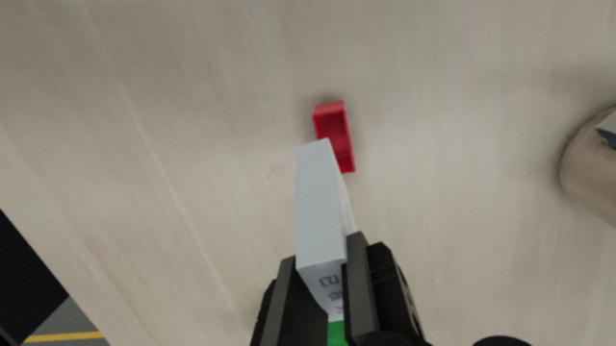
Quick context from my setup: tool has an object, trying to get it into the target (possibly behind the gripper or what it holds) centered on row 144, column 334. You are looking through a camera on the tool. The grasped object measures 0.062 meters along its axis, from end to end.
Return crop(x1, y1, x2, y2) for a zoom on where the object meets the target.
crop(180, 26, 500, 346)
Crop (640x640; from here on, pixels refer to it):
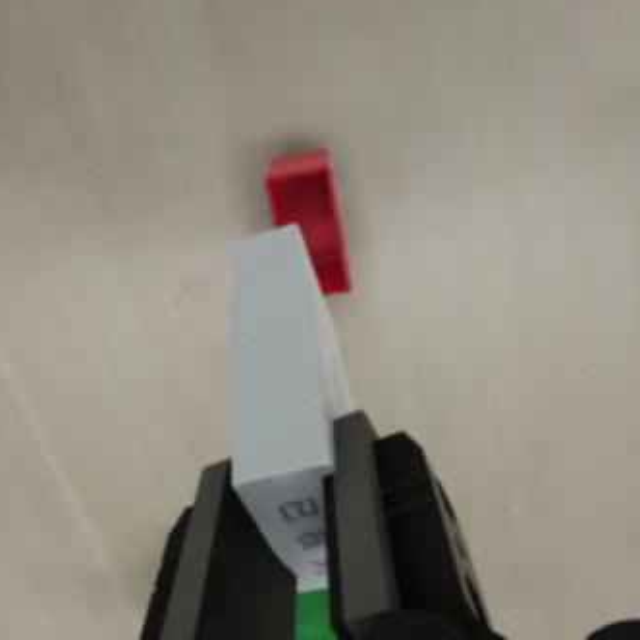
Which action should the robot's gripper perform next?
Swing the object's back end 7.4° left and 11.3° towards the camera, pivoting on its leading end. Turn it 5.7° clockwise, as seen from its back end. Shift the object 4 mm right and 4 mm towards the camera. Then push it straight in.
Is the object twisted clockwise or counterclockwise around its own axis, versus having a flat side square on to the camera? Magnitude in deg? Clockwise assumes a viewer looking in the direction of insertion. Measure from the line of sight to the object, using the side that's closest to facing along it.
counterclockwise, 12.4°
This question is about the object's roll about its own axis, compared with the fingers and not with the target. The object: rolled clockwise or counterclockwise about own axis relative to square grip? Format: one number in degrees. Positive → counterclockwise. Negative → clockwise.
-9.3
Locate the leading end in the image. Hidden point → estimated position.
[287, 291]
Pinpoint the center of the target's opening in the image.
[309, 237]
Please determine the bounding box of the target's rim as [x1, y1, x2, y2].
[267, 169, 348, 298]
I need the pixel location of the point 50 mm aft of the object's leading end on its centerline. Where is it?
[306, 469]
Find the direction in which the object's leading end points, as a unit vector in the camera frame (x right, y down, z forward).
[-0.02, -0.61, 0.79]
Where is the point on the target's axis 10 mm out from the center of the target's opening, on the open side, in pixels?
[308, 250]
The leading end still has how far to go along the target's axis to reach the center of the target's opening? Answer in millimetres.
28 mm
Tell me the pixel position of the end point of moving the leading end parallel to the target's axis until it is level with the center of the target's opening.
[292, 247]
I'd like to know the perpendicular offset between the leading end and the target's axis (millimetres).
6 mm
